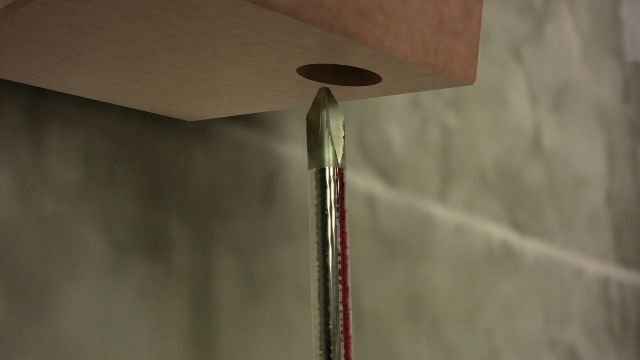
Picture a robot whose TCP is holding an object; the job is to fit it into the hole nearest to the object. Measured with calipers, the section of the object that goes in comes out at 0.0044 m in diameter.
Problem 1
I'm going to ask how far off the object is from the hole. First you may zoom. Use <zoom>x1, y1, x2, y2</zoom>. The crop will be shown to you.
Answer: <zoom>130, 10, 480, 360</zoom>
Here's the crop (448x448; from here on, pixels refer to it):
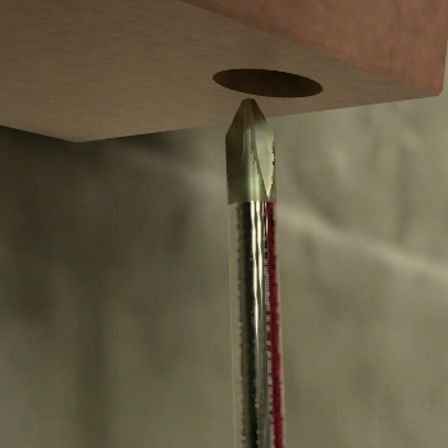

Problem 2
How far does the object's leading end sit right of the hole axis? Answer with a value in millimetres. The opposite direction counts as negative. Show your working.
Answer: Leading end at (248, 99), hole at (267, 83)
Gap along the axis ≈ 1.1 mm
Pushed straight in, it lands at (249, 87)
Its miss has a component of 17.3 px left
Scale that way ≈ 11.19 px/mm
Offset = 17.3 / 11.19 = 1.5 mm
Final answer: -1.5

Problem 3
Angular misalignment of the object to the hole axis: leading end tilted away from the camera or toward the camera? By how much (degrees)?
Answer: away, 3°

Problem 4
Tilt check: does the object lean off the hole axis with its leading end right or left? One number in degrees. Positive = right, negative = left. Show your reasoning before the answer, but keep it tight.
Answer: Leading end at (248, 99)
20 mm back along its center line: (256, 322)
If it were straight, that would be at (223, 321)
The difference has a component of 32.2 px right
At about 11.41 px/mm, that's 32.2 / 11.41 = 2.8 mm
Its tail end leans asin(2.8 / 20) = 8° that way, so its leading end points left
Final answer: -8

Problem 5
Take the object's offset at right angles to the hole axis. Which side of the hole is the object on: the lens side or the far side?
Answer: the far side

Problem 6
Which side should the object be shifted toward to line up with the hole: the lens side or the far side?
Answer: the lens side
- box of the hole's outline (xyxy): [212, 68, 323, 97]
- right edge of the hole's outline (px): (323, 90)
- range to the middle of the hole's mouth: 8.3 cm
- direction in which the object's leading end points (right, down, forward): [-0.03, -0.99, 0.16]
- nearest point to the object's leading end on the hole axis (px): (266, 96)
